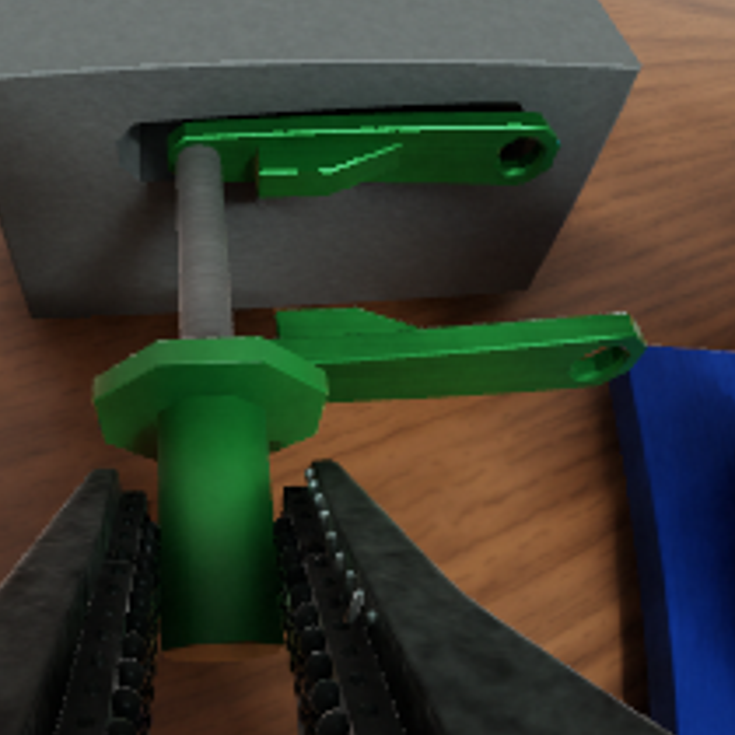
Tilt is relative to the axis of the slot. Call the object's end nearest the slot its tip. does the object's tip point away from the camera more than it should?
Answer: yes

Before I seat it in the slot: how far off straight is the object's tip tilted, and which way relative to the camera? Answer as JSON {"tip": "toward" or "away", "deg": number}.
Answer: {"tip": "away", "deg": 1.9}

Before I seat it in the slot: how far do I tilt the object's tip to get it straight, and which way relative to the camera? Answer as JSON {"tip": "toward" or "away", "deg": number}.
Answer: {"tip": "toward", "deg": 1.9}

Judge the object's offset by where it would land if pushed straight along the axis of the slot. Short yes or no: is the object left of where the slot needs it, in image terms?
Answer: No
